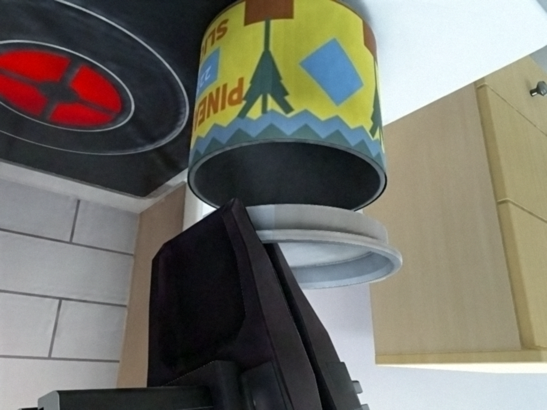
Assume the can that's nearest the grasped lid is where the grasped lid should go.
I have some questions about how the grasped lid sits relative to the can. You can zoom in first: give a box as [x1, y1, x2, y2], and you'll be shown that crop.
[130, 40, 470, 380]
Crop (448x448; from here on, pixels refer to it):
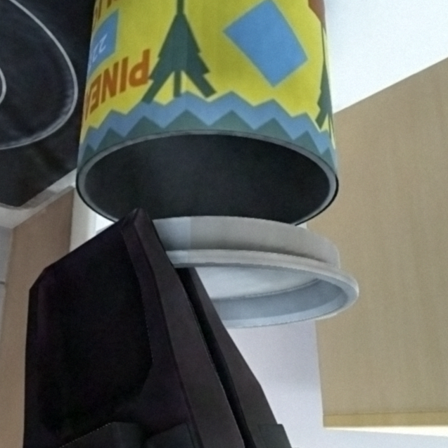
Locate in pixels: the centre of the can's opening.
[206, 195]
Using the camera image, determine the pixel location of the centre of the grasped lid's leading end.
[208, 261]
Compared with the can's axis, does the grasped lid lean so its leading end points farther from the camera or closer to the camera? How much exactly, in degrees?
Closer, 1 deg
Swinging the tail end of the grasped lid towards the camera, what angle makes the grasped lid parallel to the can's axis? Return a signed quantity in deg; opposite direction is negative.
1
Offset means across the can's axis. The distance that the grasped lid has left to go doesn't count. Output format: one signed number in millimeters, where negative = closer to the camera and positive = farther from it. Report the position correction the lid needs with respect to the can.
2.8
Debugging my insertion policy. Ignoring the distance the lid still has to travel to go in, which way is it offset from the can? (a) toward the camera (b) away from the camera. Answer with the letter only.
a
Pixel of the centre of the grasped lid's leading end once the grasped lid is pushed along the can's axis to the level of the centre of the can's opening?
[209, 190]
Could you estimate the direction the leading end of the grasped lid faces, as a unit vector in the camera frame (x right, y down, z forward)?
[0.01, -0.93, 0.36]
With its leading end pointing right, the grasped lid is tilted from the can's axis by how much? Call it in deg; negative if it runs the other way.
-1
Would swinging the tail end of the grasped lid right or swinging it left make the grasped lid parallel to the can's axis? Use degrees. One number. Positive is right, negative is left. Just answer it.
-1
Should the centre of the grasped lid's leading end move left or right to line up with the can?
Left
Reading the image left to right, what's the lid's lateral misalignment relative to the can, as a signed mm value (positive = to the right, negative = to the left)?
+0.7 mm
